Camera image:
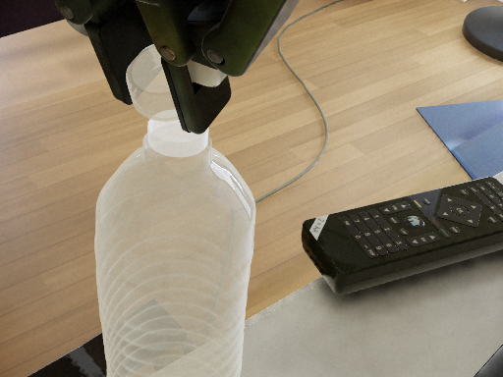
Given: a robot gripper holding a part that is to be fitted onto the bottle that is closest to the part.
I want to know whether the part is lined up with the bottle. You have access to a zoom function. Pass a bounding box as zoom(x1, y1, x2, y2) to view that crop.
zoom(90, 30, 240, 180)
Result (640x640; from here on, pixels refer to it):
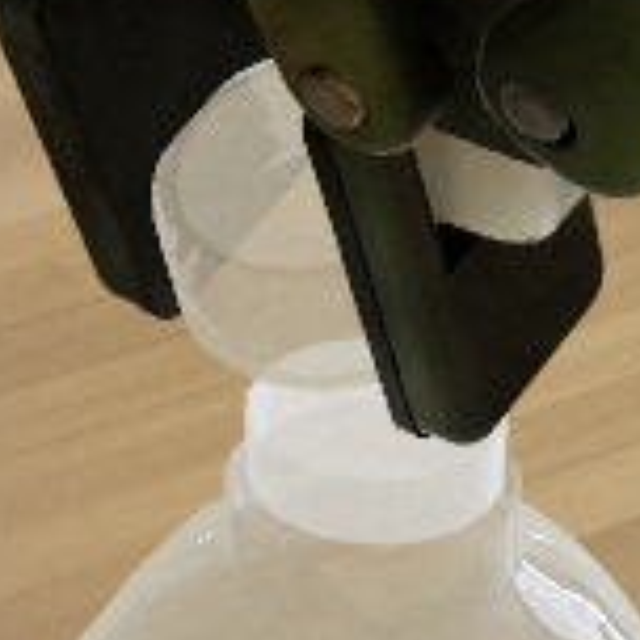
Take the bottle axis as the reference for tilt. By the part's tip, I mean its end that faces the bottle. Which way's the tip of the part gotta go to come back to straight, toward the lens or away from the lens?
Toward
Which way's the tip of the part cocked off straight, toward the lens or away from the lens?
Away
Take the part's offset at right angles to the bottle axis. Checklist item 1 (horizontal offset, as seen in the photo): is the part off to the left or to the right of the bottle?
Left
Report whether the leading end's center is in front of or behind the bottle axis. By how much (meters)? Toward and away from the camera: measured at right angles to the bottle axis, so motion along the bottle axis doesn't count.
0.0023 m behind
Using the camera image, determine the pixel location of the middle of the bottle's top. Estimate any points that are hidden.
(377, 406)
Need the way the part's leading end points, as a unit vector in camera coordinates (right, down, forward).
[0.12, 0.55, 0.83]
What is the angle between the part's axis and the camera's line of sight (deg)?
43.0
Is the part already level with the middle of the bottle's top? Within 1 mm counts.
No
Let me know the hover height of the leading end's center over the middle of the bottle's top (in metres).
0.0128
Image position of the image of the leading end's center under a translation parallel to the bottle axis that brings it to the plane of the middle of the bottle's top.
(343, 390)
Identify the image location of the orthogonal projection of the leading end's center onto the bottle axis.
(379, 273)
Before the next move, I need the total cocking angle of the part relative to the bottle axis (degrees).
21.6
